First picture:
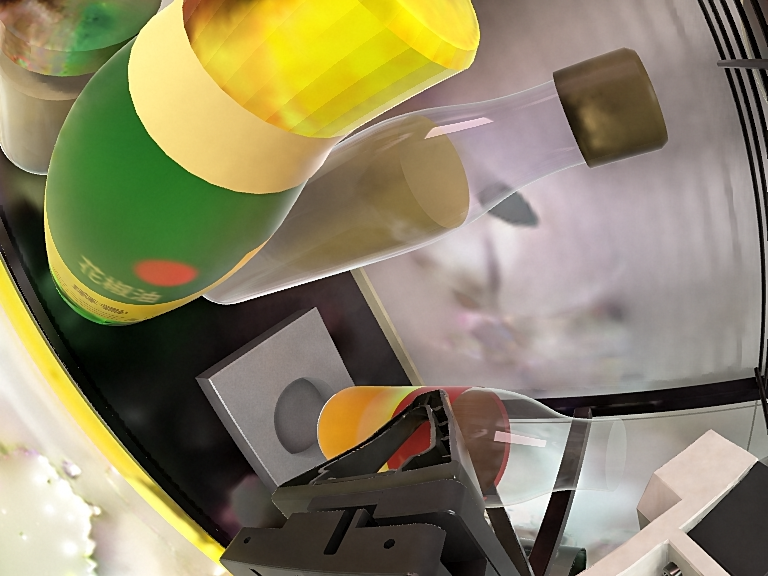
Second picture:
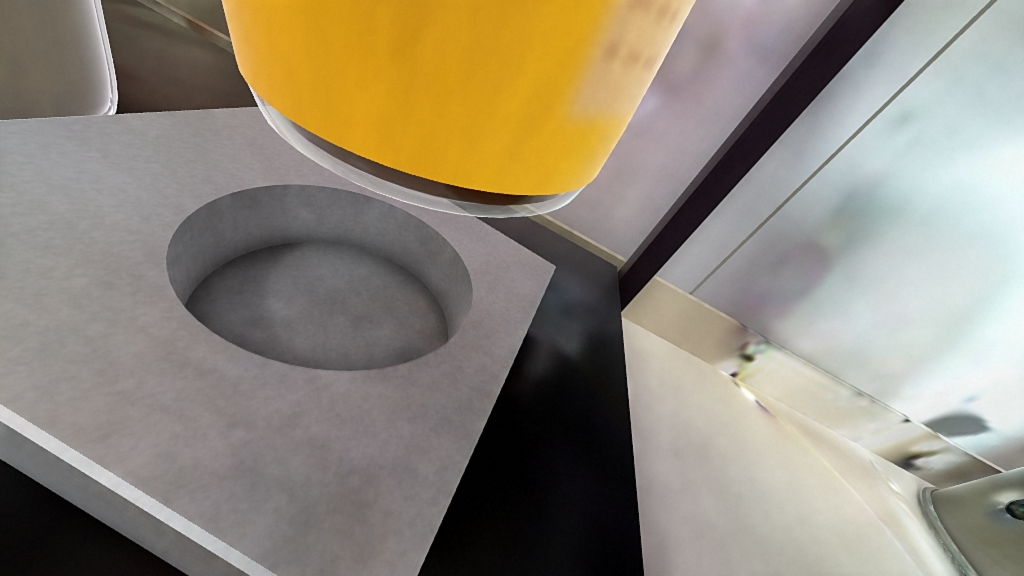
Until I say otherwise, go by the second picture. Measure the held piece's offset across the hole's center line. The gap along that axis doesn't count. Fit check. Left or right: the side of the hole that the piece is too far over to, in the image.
Right

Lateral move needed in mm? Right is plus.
-9 mm

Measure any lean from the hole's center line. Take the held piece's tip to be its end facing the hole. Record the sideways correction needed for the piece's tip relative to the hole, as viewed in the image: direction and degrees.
Left, 7°

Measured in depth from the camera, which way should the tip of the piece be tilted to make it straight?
Toward the camera
